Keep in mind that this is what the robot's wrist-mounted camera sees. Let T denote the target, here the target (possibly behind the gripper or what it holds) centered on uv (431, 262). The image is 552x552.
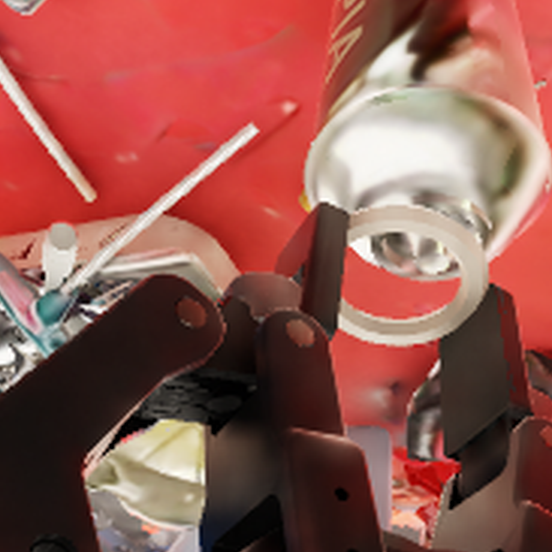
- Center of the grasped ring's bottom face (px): [397, 271]
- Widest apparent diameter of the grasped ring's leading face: 175 px
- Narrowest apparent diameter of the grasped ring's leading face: 129 px
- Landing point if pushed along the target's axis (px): [397, 251]

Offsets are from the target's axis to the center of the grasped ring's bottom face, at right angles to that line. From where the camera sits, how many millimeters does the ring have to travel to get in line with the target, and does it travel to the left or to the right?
7.9 mm, to the right

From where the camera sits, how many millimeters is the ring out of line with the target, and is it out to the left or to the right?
7.9 mm, to the left

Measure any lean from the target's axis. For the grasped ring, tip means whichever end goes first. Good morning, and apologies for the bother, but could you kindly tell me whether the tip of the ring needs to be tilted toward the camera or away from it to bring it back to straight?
Toward

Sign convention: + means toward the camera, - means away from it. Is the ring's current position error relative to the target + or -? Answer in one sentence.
The error is +.

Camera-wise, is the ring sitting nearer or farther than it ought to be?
nearer
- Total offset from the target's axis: 9.1 mm
